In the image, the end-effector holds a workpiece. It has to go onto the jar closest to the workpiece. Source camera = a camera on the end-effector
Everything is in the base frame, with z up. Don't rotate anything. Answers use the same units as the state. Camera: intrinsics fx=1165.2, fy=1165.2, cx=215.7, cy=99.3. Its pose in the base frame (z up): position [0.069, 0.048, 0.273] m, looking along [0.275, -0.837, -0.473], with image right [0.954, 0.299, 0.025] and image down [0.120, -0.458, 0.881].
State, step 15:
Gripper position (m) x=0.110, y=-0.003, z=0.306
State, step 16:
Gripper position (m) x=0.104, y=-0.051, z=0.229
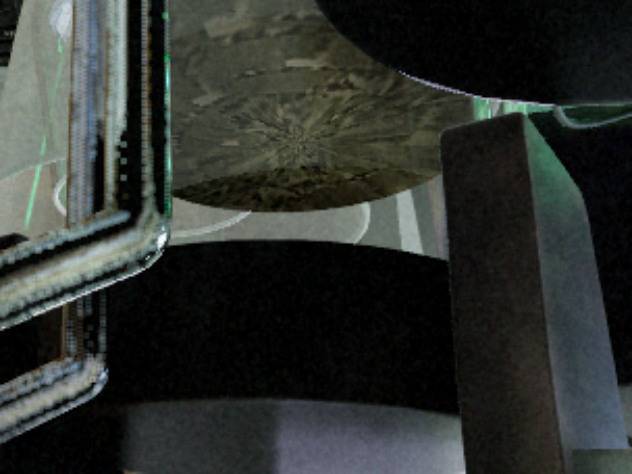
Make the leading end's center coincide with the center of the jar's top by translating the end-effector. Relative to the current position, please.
x=0.002, y=0.003, z=-0.018

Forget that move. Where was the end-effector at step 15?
x=0.110, y=-0.003, z=0.306

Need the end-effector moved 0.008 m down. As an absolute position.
x=0.104, y=-0.051, z=0.221
